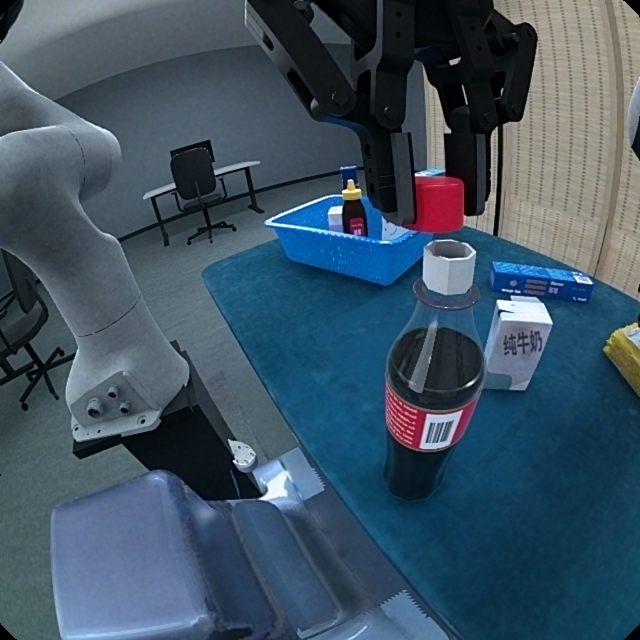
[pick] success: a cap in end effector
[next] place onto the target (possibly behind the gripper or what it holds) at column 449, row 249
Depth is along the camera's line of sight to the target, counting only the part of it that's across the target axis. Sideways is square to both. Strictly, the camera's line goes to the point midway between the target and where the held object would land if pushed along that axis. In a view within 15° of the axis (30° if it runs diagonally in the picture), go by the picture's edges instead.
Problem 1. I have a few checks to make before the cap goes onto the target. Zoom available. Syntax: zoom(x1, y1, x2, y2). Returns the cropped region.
zoom(360, 110, 530, 280)
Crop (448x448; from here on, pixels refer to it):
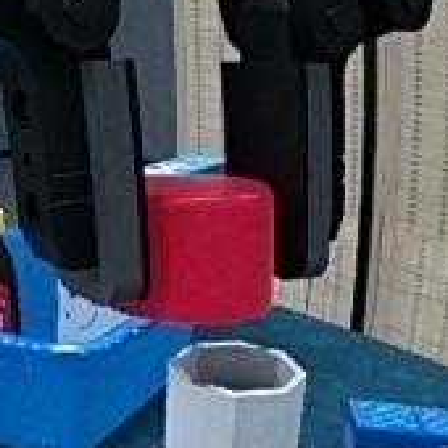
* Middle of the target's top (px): [237, 366]
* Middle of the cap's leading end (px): [187, 297]
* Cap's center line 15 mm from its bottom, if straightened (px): [187, 213]
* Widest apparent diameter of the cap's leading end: 171 px
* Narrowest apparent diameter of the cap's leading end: 47 px
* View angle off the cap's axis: 74°
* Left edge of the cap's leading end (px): [102, 295]

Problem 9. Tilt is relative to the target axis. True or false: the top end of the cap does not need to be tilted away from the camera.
True

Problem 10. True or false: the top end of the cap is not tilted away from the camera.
False
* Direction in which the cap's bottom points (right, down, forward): [0.15, 0.83, 0.54]
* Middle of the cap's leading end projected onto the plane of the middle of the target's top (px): [186, 358]
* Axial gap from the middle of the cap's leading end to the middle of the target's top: 11.6 mm
